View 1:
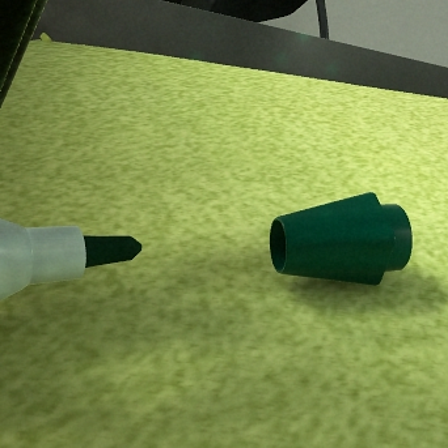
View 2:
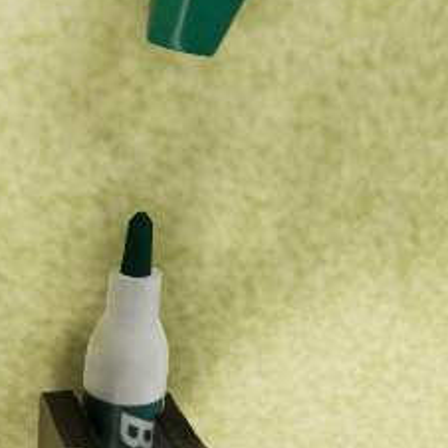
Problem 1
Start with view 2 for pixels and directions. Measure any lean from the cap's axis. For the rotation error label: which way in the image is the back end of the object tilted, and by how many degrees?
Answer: Right, 11°
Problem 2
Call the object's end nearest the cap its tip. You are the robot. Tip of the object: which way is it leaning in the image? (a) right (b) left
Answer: b
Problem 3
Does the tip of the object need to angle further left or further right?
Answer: Further right
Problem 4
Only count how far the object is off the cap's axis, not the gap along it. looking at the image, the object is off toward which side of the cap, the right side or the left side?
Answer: the right side
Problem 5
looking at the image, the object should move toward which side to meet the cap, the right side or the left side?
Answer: the left side
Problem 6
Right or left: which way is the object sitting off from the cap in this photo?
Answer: right
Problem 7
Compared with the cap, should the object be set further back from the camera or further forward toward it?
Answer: Further back
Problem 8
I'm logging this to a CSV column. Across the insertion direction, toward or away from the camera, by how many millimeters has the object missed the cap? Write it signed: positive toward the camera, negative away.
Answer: 1.9
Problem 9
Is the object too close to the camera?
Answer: Yes.
